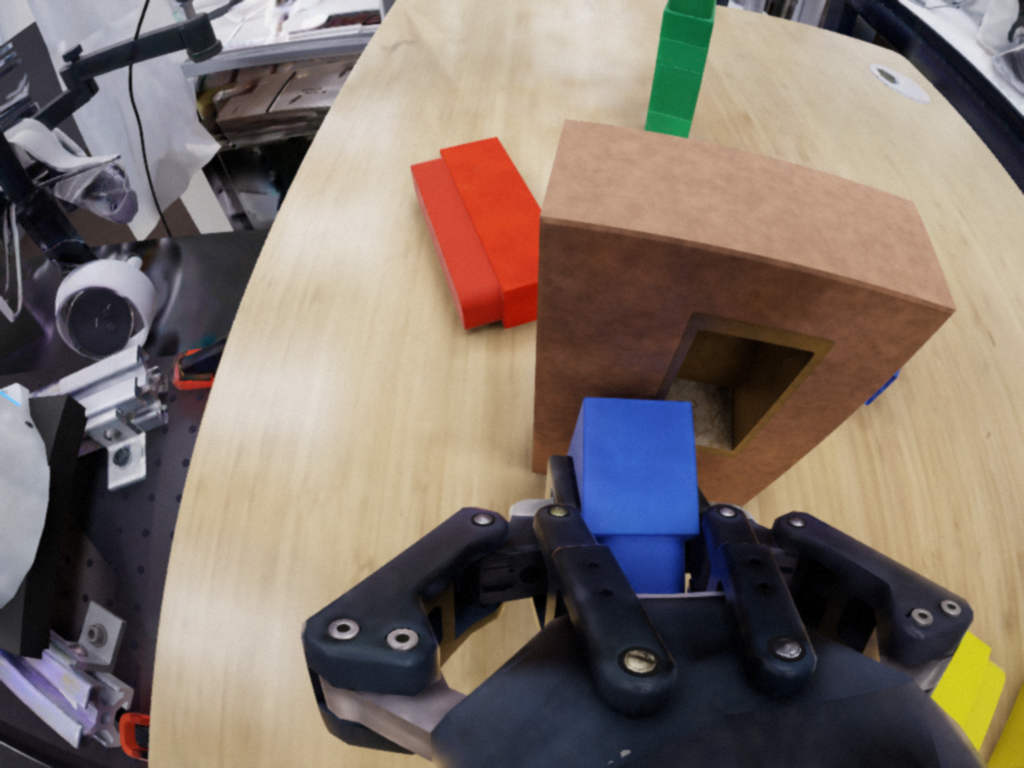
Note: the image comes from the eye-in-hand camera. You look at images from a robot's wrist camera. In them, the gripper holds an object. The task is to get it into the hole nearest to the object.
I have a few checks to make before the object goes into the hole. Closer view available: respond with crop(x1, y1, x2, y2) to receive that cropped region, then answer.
crop(360, 190, 840, 670)
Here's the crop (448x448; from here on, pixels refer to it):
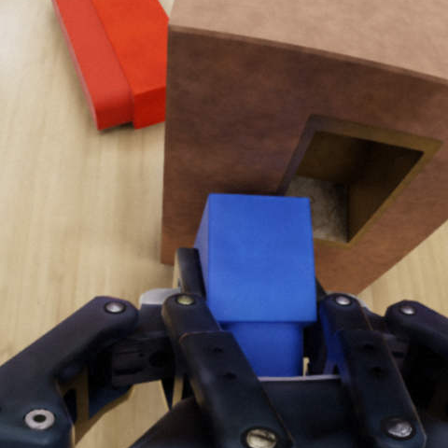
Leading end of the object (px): (241, 230)
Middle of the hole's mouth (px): (335, 197)
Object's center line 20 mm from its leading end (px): (242, 285)
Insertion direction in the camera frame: [0.20, -0.85, 0.48]
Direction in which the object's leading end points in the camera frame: [0.06, -0.90, 0.43]
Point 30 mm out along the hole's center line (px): (332, 287)
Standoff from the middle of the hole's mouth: 4.6 mm
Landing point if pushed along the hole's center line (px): (243, 219)
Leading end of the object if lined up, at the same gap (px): (335, 210)
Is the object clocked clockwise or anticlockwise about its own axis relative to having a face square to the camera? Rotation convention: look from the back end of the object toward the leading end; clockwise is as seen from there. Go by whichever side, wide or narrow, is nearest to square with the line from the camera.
Clockwise
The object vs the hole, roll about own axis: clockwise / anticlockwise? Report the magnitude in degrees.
1° clockwise
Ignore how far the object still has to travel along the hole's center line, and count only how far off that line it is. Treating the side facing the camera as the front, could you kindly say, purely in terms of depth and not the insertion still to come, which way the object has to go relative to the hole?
Toward the front
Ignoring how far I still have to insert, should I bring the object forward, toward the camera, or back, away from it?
I should bring it forward.
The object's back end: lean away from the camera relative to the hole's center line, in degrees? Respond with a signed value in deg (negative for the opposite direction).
6
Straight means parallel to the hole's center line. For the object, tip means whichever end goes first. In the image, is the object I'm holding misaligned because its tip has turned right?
No
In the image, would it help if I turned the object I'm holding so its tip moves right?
Yes
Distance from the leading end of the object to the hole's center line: 37.2 mm
